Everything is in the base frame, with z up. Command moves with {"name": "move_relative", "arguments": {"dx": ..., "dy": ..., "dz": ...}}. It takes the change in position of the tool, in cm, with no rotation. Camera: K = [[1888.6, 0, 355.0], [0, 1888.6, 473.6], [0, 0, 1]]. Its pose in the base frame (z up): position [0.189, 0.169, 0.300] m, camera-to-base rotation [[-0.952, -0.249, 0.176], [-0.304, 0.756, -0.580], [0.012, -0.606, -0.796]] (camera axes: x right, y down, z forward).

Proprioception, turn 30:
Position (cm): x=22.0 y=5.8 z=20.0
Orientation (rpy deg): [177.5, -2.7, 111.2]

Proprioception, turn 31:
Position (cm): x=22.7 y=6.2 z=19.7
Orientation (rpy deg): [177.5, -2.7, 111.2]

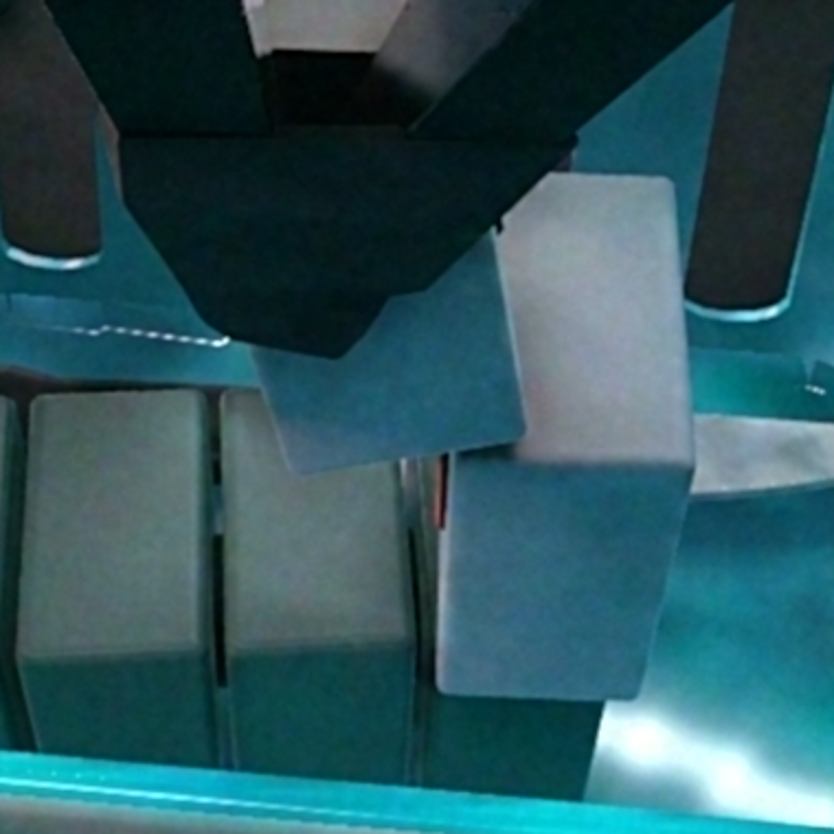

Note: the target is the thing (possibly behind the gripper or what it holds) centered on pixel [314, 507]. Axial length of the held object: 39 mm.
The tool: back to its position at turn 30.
{"name": "move_relative", "arguments": {"dx": -0.7, "dy": -0.4, "dz": 0.3}}
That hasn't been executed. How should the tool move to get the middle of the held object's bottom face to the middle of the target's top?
{"name": "move_relative", "arguments": {"dx": 0.9, "dy": -0.4, "dz": -3.9}}
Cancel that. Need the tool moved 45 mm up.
{"name": "move_relative", "arguments": {"dx": 0.0, "dy": 0.0, "dz": 4.5}}
